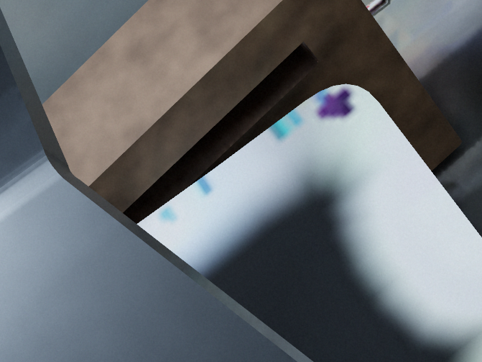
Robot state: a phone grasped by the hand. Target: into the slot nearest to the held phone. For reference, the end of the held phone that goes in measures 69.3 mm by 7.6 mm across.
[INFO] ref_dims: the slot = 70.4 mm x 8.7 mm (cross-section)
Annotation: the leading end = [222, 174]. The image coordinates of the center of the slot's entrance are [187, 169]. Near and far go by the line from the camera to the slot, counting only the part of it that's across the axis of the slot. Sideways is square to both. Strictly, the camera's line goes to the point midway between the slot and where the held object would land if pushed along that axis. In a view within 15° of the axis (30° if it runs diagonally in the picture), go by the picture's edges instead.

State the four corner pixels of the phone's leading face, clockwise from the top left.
[103, 246], [331, 80], [346, 98], [122, 260]

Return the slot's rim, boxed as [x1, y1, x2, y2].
[57, 41, 320, 288]

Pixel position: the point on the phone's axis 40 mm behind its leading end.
[304, 325]

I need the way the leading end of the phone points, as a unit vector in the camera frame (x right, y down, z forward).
[-0.31, -0.66, 0.68]

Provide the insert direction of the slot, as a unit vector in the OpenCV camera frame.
[-0.45, -0.59, 0.67]

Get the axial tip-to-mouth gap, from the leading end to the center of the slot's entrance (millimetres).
4 mm

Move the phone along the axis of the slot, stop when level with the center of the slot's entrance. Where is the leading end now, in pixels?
[214, 163]

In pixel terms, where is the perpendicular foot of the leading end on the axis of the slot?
[196, 180]

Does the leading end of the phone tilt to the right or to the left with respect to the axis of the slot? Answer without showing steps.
right

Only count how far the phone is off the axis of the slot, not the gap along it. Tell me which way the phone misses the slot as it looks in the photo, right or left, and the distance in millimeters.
Right, 5 millimeters

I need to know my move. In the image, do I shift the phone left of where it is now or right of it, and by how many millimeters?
Left of it, 5 mm

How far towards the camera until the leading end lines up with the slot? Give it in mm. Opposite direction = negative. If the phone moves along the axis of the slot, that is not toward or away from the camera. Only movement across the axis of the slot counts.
4

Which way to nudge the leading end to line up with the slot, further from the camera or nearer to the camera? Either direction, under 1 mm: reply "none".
nearer

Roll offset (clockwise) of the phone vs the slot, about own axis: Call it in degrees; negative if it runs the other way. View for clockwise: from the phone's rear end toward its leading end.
1

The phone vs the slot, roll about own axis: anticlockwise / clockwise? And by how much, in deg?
clockwise, 1°
